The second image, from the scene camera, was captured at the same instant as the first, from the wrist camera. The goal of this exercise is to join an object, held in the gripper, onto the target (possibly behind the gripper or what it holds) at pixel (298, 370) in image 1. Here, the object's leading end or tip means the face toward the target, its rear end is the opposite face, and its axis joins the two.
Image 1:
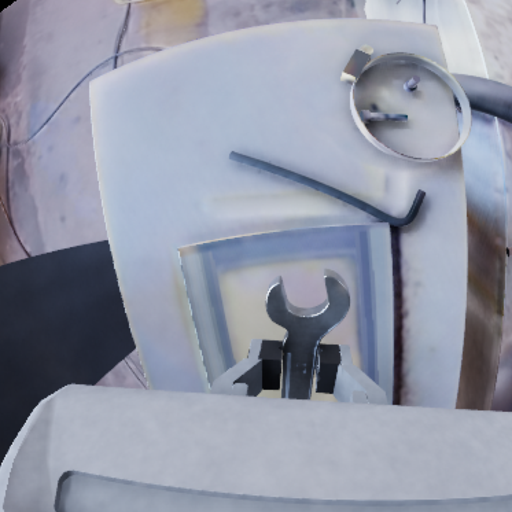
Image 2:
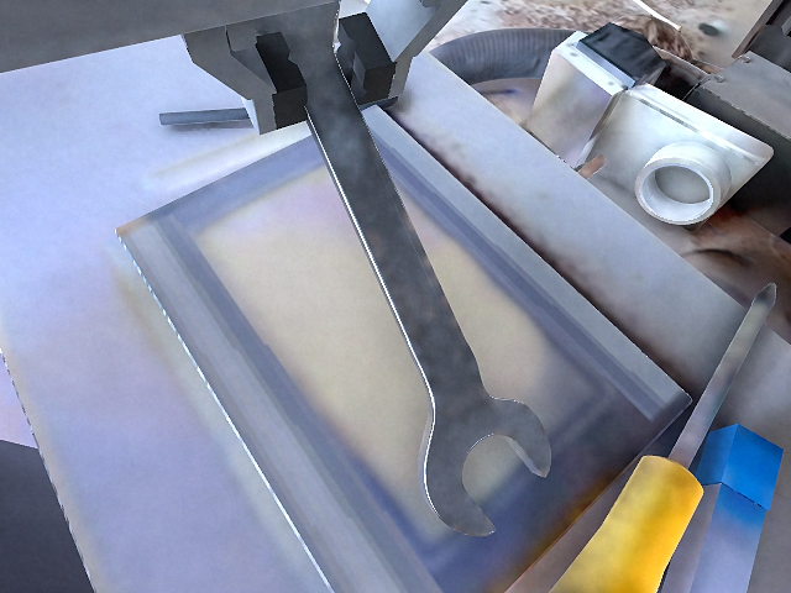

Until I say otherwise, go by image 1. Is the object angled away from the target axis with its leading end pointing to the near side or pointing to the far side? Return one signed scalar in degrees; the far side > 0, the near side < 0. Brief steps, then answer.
Leading end at [293, 405]
10 mm back along its center line: [292, 419]
If it were straight, that would be at [292, 414]
The difference has a component of 5.3 px to the far side
At about 1.49 px/mm, that's 5.3 / 1.49 = 3.6 mm
Its rear end leans asin(3.6 / 10) = 21° that way, so its leading end points to the near side
Final answer: -21
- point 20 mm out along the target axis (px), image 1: [297, 383]
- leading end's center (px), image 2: [376, 228]
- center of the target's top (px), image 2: [382, 307]
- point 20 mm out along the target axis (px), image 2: [382, 282]
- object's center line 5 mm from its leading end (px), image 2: [379, 223]
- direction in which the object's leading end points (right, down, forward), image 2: [-0.21, 0.17, 0.96]
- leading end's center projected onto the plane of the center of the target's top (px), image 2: [377, 306]
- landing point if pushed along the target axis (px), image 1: [296, 368]

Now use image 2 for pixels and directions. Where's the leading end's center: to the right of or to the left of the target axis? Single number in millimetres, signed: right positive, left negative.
-2.0

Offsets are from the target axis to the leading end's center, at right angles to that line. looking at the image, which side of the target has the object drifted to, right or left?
left

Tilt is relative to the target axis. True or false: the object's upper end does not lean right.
false

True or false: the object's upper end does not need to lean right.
true
